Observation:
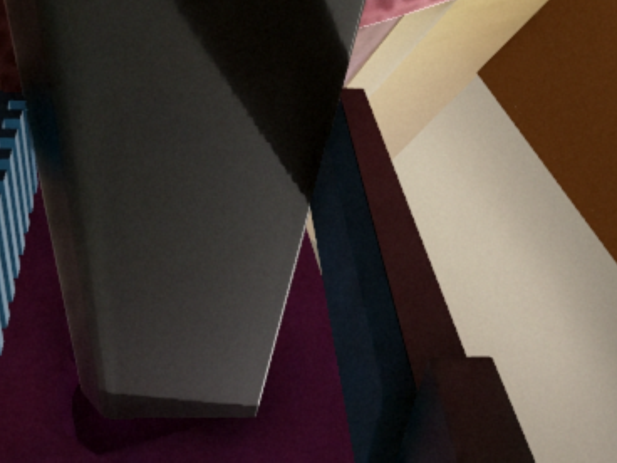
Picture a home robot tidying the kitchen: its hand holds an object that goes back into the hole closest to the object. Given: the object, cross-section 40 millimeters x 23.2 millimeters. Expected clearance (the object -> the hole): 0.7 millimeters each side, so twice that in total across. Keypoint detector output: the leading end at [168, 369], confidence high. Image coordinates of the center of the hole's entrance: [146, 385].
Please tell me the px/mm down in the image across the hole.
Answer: 4.3

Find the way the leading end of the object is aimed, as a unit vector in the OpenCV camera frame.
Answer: [-0.10, 0.61, 0.79]

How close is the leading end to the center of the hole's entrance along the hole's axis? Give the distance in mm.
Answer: Can't tell exactly from nearly end-on: about 0 to 14 mm. A side view would settle it.

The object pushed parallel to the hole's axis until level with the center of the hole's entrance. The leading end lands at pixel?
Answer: [168, 375]

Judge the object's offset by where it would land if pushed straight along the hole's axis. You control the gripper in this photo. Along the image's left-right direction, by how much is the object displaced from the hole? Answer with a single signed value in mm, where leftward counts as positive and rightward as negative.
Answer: -5.2 mm

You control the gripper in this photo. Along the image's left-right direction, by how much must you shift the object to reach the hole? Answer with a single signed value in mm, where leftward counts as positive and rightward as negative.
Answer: +5.2 mm

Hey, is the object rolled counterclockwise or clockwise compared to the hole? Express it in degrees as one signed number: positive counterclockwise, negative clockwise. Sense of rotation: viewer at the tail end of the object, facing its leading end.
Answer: -15

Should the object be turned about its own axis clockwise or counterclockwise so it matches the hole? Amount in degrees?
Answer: counterclockwise, 15°

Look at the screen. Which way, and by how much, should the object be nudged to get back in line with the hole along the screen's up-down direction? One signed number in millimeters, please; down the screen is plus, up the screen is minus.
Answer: +2.5 mm

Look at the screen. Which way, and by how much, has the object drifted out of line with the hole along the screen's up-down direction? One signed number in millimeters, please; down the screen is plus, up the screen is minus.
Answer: -2.5 mm

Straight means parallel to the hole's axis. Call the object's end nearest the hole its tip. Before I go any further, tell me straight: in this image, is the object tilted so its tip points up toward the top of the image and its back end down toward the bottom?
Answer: No

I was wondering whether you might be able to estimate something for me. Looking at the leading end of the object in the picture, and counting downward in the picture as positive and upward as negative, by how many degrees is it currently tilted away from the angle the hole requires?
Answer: +13°
